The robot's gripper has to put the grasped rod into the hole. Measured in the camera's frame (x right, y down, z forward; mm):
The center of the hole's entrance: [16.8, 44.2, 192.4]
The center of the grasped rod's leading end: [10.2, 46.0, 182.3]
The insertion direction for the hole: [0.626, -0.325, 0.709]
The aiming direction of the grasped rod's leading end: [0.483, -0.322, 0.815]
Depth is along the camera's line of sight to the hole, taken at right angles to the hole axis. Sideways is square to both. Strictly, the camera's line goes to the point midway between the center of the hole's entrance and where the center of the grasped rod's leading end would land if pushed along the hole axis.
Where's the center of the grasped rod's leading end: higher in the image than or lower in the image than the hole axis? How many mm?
higher, 0.6 mm
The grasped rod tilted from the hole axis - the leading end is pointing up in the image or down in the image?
up
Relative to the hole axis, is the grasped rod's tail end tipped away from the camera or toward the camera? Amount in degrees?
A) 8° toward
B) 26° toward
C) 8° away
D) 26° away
A
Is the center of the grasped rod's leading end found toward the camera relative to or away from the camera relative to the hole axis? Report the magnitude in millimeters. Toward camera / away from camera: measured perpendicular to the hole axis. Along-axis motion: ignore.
toward, 2.7 mm
